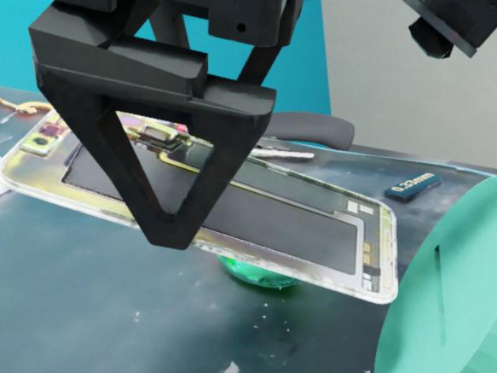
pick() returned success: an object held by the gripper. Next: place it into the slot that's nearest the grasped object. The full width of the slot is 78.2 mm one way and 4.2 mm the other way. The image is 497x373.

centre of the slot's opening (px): (439, 291)
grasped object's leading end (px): (397, 254)
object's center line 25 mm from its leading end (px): (347, 237)
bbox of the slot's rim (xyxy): [434, 243, 446, 350]
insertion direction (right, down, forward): [0.87, 0.42, 0.25]
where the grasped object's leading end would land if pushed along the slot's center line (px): (441, 277)
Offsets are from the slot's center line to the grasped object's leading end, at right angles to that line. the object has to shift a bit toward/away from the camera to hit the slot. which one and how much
toward, 6.4 mm
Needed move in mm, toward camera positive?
6.4 mm
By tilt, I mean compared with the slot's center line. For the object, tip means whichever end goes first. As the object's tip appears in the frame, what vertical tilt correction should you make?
Tip tilted down
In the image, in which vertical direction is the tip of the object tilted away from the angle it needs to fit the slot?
Up
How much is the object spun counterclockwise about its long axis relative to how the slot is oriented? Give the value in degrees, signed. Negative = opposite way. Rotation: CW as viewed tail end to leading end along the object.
-2
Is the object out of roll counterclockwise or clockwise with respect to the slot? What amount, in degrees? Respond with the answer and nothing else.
2° clockwise
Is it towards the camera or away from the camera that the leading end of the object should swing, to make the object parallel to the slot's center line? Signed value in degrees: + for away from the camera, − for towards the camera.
2
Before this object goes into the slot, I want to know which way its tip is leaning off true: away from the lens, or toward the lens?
Toward the lens
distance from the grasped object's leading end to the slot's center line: 9.0 mm
